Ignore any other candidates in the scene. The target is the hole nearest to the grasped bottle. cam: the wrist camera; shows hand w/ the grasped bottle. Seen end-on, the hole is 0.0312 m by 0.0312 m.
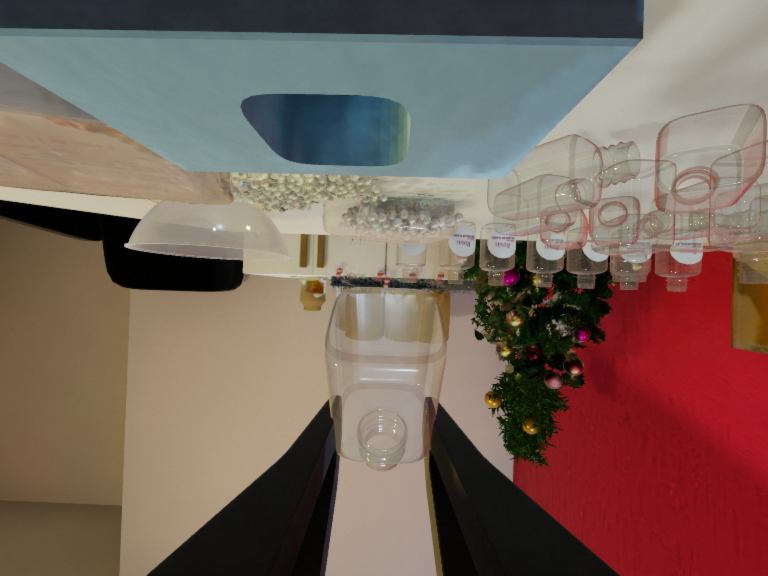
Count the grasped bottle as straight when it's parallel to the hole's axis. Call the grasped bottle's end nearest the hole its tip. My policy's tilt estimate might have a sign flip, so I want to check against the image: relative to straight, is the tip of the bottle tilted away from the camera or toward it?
The tip is tilted toward the camera.

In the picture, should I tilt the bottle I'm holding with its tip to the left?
No

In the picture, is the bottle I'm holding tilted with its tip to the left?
Yes

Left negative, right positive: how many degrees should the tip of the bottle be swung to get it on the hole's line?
2°

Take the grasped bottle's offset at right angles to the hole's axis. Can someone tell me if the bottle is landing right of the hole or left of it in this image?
It's landing right of it.

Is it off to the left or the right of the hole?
right

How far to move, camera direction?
11.7 mm toward the camera.
